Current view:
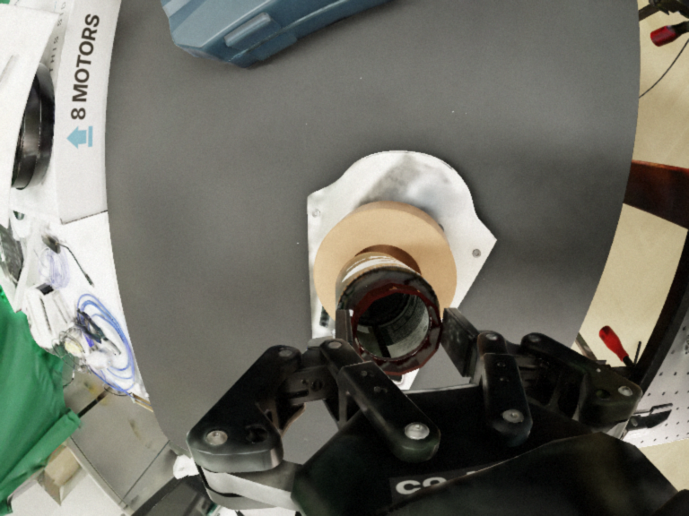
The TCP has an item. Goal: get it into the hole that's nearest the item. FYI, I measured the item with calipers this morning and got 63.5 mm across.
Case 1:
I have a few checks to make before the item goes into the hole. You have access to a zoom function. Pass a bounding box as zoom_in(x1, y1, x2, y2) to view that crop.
zoom_in(240, 180, 470, 410)
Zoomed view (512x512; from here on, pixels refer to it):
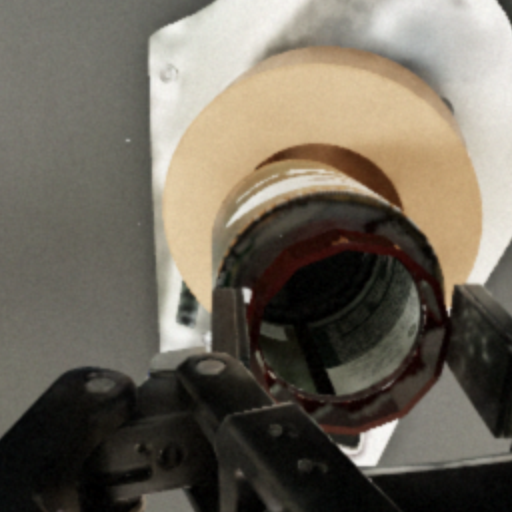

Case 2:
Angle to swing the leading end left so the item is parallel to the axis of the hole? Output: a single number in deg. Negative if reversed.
-11

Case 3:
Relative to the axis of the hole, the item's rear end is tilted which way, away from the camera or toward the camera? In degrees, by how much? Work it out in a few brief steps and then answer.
Leading end at (294, 240)
50 mm back along its center line: (313, 273)
If it were straight, that would be at (272, 304)
The difference has a component of 37.2 px toward the camera
At about 2.73 px/mm, that's 37.2 / 2.73 = 13.6 mm
Its rear end leans asin(13.6 / 50) = 16° that way, so its leading end points away from the camera
Answer: Toward, 16 degrees

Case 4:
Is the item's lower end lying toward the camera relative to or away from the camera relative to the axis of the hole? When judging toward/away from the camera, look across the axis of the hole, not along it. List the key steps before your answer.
Leading end at (294, 240), hole at (319, 225)
Gap along the axis ≈ 9.9 mm
Pushed straight in, it lands at (297, 230)
Its miss has a component of 10.4 px away from the camera
Scale that way ≈ 2.3 px/mm
Offset = 10.4 / 2.3 = 4.5 mm
Answer: Away

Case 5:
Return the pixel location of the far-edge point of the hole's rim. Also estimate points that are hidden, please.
(296, 296)

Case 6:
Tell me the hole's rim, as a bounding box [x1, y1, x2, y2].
[235, 143, 405, 300]

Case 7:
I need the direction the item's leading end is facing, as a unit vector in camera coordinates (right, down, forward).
[-0.03, -0.12, 0.99]

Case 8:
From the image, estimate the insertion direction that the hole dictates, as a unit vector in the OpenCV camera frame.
[0.22, -0.33, 0.92]

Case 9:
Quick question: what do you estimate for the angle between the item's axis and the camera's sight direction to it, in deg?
14 degrees

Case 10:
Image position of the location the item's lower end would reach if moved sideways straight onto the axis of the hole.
(316, 235)
